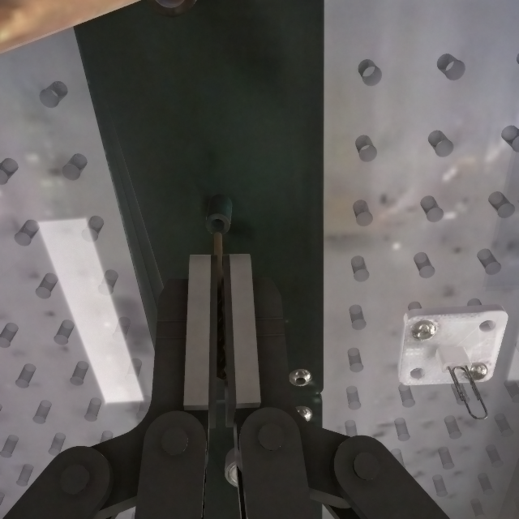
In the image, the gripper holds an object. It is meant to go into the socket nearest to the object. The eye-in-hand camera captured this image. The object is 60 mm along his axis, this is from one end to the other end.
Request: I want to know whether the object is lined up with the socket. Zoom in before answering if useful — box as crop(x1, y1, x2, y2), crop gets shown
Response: crop(170, 200, 270, 300)
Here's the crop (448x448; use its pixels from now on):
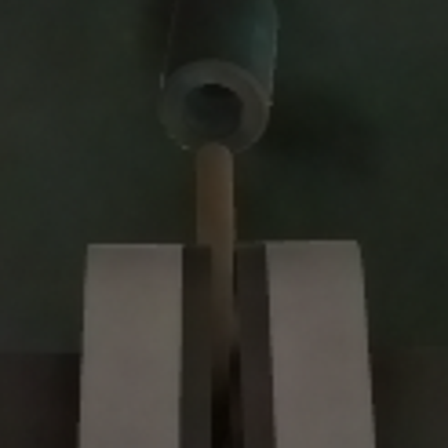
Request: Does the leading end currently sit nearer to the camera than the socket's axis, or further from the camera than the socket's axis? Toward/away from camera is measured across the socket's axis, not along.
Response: further
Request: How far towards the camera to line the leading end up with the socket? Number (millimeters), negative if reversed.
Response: 2
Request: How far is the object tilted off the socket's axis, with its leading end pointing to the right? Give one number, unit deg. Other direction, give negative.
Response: -5
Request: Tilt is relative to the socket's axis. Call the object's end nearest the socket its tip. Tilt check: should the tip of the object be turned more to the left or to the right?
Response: right
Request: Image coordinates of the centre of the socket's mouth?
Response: (212,111)
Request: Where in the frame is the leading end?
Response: (213,156)
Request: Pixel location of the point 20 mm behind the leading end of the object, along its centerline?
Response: (218,323)
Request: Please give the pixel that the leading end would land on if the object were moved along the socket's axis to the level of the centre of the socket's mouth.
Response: (217,130)
